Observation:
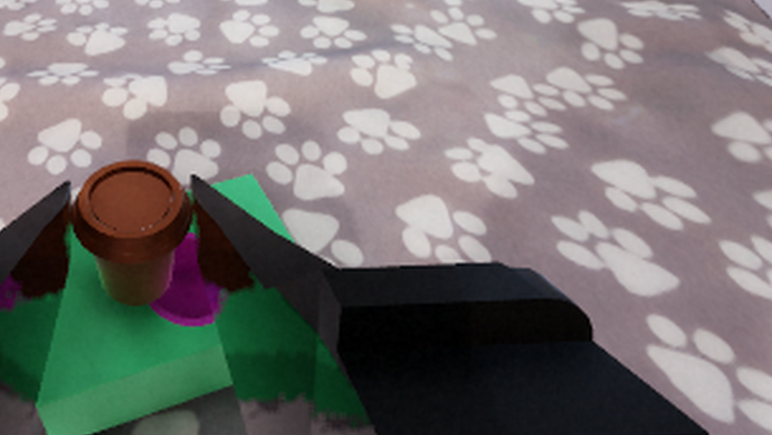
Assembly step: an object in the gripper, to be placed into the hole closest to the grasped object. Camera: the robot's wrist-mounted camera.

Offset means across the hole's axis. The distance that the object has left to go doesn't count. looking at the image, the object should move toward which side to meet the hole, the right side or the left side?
the right side

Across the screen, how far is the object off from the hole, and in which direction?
15 mm to the left

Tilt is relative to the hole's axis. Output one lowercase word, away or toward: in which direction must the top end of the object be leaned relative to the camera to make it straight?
toward

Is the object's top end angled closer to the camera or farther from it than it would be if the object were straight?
It's angled farther from the camera.

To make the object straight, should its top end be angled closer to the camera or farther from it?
It should be angled closer to the camera.

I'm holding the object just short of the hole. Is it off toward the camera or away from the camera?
It's off toward the camera.

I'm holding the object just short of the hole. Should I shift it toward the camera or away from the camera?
I should shift it away from the camera.
